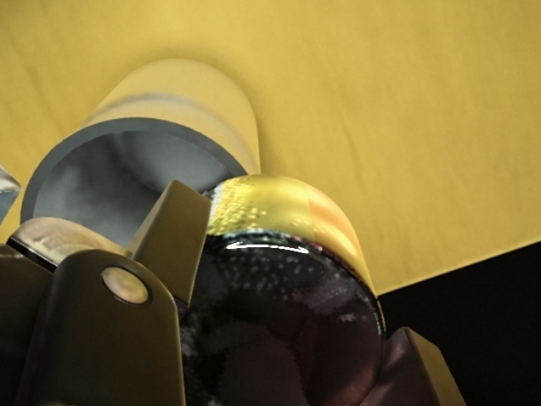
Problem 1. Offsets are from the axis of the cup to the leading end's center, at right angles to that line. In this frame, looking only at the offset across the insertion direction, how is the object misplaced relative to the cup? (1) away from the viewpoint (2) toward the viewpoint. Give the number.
2

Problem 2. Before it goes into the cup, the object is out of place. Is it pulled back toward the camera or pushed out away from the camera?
Pulled back

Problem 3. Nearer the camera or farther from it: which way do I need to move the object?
Farther from it.

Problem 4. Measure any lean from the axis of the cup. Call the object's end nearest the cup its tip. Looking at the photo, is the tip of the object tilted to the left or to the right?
To the right.

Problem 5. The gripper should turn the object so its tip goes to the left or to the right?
So the tip goes to the left.

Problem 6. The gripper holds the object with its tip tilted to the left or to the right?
The tip is tilted to the right.

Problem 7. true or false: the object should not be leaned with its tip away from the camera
true

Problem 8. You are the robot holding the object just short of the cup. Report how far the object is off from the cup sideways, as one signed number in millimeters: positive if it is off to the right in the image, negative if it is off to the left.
+25.7 mm

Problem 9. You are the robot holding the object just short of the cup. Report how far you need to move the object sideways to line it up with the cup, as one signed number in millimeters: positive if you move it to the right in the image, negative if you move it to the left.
-25.7 mm

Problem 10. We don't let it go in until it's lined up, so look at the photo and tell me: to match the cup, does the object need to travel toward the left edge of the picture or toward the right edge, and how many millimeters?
Toward the left edge, 25.7 mm
